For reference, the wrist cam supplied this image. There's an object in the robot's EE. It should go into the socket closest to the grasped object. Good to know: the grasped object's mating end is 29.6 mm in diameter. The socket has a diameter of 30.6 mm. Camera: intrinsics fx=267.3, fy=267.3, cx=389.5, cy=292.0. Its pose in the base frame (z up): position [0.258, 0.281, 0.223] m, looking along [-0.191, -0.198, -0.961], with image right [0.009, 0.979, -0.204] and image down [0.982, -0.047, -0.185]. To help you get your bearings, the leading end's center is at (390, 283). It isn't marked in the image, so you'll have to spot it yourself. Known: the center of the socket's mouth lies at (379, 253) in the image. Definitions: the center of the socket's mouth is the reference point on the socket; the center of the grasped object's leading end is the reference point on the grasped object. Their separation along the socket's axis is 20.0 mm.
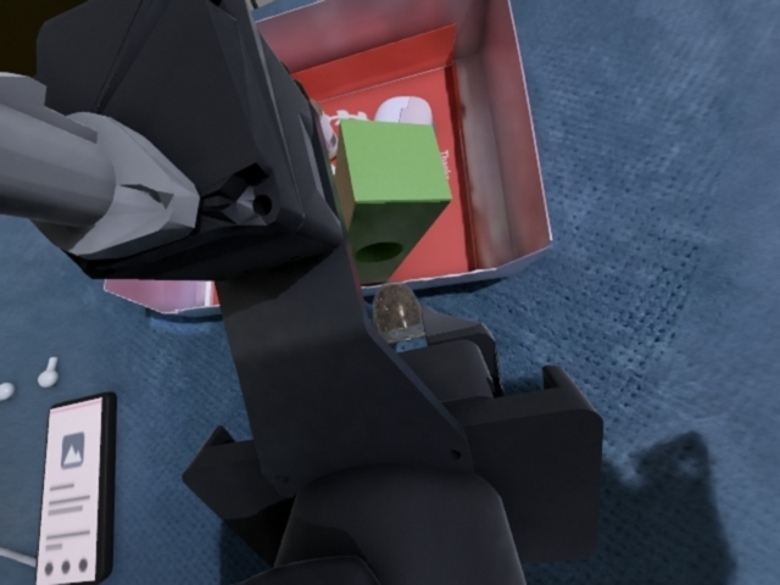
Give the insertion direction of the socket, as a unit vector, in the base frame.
[-0.98, -0.19, 0.00]
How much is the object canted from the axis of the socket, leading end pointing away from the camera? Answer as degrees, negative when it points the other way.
-6
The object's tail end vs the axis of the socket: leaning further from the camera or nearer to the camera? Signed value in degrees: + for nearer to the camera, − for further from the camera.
-6
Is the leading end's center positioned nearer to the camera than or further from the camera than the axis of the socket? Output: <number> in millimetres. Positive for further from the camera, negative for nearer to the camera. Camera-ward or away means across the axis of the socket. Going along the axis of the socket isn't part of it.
0
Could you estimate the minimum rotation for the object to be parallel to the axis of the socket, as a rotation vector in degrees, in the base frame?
[1, -6, 0]
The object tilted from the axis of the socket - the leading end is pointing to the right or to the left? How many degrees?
Left, 2°
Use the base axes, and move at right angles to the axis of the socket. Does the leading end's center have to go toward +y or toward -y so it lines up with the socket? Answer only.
-y
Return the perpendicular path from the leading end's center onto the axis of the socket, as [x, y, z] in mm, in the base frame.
[0.5, -2.9, 1.0]
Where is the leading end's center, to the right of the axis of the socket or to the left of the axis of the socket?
Right
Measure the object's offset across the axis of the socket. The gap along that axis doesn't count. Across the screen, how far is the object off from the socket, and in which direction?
3 mm to the right
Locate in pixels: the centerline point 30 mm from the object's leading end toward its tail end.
(401, 332)
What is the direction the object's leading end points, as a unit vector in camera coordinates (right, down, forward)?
[-0.22, -0.97, 0.12]
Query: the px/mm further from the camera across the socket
0.6
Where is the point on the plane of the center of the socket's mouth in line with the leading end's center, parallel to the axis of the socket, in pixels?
(384, 252)
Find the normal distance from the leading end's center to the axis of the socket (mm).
3 mm
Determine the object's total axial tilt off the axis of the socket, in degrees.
6°
